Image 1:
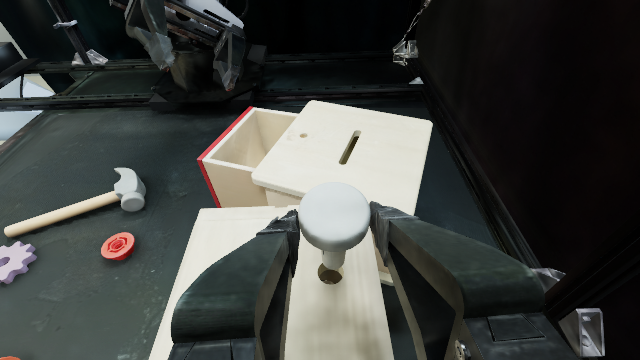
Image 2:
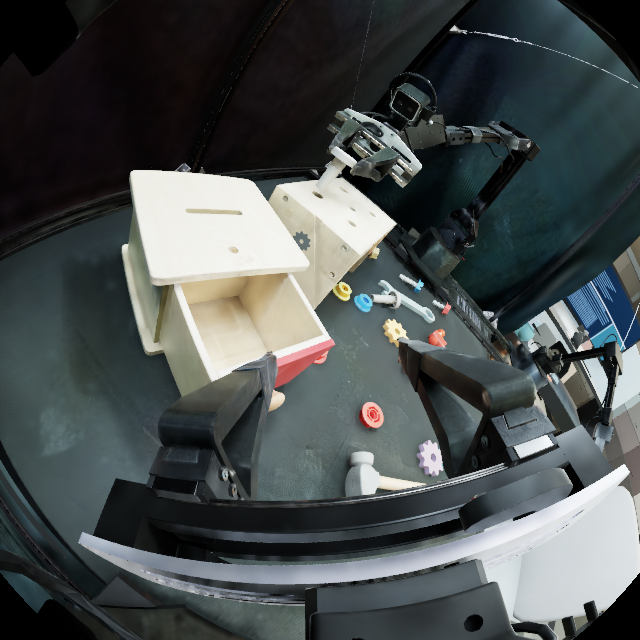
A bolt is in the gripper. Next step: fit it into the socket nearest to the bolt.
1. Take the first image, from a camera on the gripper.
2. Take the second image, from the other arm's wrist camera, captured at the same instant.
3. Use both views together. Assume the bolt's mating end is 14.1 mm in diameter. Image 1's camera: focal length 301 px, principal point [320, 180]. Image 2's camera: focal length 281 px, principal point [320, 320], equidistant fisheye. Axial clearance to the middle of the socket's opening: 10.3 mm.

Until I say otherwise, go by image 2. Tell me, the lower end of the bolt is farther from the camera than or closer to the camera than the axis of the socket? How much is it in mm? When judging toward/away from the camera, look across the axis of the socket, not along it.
Closer, 2.2 mm

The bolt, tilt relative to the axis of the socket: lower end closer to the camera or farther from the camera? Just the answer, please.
Closer

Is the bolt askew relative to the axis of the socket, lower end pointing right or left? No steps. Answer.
Left

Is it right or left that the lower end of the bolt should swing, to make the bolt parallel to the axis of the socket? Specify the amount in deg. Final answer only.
Right, 3°
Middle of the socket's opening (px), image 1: [330, 272]
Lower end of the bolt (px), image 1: [333, 258]
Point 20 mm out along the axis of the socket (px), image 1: [330, 254]
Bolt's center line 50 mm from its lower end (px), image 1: [334, 215]
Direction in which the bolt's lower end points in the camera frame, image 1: [0.03, 0.62, 0.78]
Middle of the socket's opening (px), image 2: [317, 194]
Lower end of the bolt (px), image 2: [319, 188]
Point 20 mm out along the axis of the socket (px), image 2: [325, 182]
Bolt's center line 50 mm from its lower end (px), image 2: [343, 157]
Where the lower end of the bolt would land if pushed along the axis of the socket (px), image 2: [315, 194]
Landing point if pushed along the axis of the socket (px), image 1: [333, 267]
